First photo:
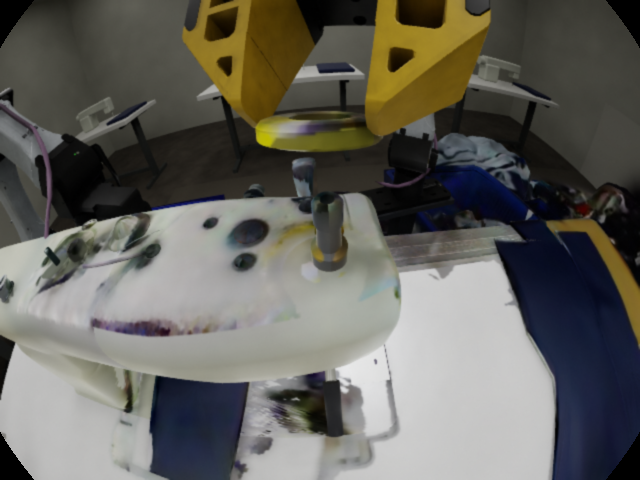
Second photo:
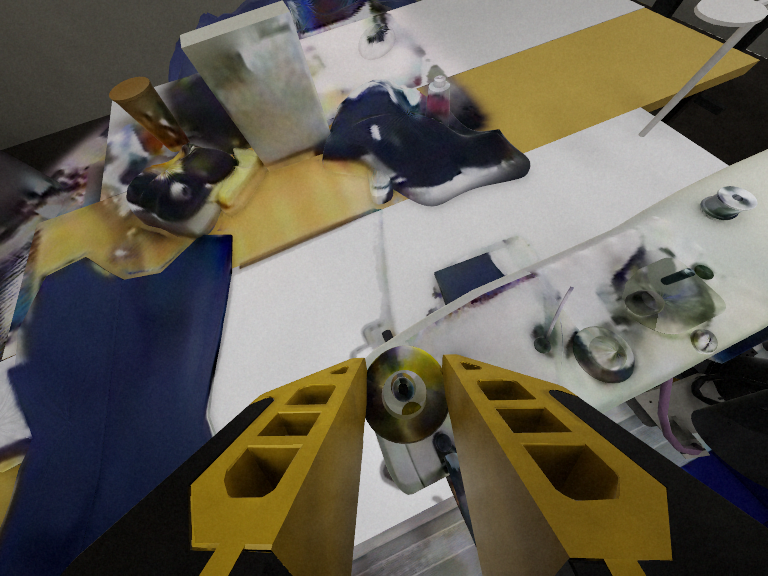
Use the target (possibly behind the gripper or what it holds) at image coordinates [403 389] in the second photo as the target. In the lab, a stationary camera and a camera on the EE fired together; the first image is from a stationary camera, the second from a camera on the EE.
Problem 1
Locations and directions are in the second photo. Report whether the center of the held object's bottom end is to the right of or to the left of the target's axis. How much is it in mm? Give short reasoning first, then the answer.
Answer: Leading end at (403, 390), target at (403, 389)
Gap along the axis ≈ 23.5 mm
Pushed straight on, it lands at (403, 388)
Its miss has a component of 0.5 px right
Scale that way ≈ 1.96 px/mm
Offset = 0.5 / 1.96 = 0.3 mm
Final answer: 0.3 mm right
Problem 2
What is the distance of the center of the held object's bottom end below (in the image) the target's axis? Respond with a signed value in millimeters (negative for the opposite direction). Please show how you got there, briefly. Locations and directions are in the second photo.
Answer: Leading end at (403, 390), target at (403, 389)
Gap along the axis ≈ 23.5 mm
Pushed straight on, it lands at (403, 388)
Its miss has a component of 0.4 px toward the top of the picture
Scale that way ≈ 2.14 px/mm
Offset = 0.4 / 2.14 = 0.2 mm
Final answer: -0.2
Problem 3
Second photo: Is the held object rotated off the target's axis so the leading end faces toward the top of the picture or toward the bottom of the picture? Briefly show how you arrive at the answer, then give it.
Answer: Leading end at (403, 390)
10 mm back along its center line: (403, 397)
If it were straight, that would be at (403, 391)
The difference has a component of 5.7 px toward the bottom of the picture
At about 2.94 px/mm, that's 5.7 / 2.94 = 1.9 mm
Its rear end leans asin(1.9 / 10) = 11° that way, so its leading end points toward the top of the picture
Final answer: up
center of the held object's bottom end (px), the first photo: (321, 135)
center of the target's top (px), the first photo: (326, 199)
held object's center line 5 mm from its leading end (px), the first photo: (321, 118)
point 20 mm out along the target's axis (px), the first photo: (323, 145)
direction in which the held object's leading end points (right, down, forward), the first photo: [-0.01, 0.81, 0.59]
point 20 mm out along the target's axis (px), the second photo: (403, 390)
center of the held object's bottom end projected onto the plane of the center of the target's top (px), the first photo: (325, 199)
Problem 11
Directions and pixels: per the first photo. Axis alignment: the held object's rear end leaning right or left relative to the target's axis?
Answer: right
